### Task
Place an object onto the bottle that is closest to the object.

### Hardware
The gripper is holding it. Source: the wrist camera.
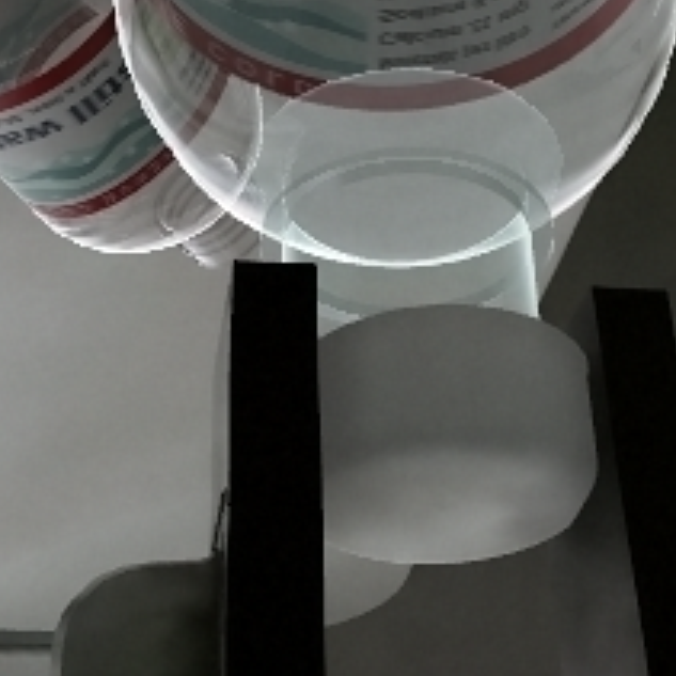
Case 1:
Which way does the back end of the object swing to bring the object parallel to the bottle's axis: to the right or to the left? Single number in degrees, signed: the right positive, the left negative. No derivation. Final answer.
-1

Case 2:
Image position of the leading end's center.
[437, 389]

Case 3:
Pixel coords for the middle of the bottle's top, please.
[407, 251]

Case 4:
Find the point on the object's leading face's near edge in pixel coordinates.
[434, 304]

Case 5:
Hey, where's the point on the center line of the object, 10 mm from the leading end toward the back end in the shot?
[444, 490]

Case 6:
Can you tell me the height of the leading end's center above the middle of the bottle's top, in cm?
1.52

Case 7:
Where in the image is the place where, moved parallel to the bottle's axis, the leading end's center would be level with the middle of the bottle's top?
[429, 253]
